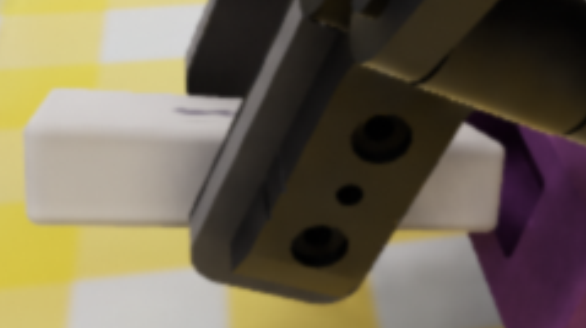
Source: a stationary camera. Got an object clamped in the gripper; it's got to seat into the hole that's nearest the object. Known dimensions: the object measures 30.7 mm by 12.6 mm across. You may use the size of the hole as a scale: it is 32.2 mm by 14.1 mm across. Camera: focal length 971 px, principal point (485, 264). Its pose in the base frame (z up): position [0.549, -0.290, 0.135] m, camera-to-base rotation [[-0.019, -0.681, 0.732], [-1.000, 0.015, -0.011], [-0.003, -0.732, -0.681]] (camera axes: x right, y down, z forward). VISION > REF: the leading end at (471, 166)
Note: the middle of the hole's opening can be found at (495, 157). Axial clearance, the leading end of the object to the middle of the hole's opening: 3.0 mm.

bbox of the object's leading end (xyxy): [440, 108, 508, 234]
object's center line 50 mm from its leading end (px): (113, 153)
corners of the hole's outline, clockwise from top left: (484, 62), (546, 184), (507, 263), (453, 136)
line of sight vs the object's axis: 72.4°
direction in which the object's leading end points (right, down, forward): [0.95, 0.00, 0.32]
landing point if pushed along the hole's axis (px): (489, 169)
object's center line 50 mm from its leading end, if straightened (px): (117, 106)
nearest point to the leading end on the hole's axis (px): (477, 154)
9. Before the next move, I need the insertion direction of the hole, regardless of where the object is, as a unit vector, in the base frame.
[0.22, -0.90, -0.37]
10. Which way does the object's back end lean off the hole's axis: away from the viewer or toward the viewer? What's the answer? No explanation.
away
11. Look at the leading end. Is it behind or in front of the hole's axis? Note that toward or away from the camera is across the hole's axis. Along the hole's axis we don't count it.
behind
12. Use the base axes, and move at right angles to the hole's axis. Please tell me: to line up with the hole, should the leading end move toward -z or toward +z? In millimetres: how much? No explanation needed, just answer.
+z, 2.2 mm
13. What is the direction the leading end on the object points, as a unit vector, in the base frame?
[0.21, -0.95, -0.22]
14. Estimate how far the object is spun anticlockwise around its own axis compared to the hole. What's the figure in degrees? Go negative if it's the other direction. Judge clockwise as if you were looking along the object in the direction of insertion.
23.2
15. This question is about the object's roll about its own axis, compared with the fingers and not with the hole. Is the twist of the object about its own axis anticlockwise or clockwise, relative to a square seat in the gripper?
anticlockwise
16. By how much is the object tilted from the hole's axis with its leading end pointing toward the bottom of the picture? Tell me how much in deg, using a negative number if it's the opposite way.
-7.1
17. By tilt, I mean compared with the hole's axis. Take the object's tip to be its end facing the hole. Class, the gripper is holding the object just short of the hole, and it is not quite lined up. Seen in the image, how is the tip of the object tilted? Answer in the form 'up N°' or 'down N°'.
up 7.1°
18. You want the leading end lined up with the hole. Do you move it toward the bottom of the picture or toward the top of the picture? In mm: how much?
up, 1.8 mm
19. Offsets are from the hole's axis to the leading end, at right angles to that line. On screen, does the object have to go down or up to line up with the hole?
Up
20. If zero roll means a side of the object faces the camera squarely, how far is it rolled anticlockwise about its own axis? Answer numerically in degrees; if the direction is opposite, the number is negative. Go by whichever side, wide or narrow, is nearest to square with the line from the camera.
-11.5
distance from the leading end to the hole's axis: 2.4 mm
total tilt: 9.3°
